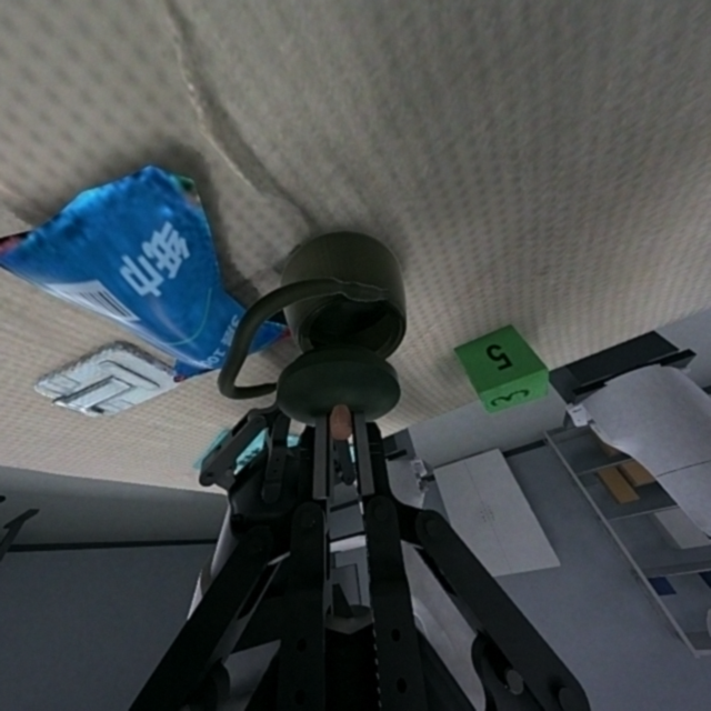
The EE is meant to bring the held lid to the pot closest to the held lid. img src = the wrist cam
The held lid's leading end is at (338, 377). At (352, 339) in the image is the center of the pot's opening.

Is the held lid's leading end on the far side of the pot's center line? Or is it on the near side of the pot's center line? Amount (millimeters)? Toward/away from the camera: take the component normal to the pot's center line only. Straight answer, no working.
Near side, 7.1 mm
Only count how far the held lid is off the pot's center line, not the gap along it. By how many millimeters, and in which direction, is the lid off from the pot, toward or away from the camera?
7.1 mm toward the camera
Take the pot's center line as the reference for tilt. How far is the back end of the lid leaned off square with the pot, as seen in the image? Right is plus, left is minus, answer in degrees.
-5°
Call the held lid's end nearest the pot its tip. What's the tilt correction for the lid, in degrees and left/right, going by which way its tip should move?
5° left
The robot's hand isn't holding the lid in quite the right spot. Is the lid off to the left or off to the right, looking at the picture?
It's off to the left.
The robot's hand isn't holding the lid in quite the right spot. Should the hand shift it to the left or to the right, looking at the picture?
It should shift it to the right.
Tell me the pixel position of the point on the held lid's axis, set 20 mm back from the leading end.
(340, 409)
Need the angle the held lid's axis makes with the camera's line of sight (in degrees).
54°
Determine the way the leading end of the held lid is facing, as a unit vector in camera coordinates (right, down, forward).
[-0.08, -0.75, 0.66]
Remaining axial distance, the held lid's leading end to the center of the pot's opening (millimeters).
34.6 mm
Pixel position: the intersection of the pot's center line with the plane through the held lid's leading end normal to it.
(361, 381)
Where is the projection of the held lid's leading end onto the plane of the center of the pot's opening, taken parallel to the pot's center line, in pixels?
(332, 335)
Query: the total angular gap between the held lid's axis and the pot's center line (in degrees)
5°
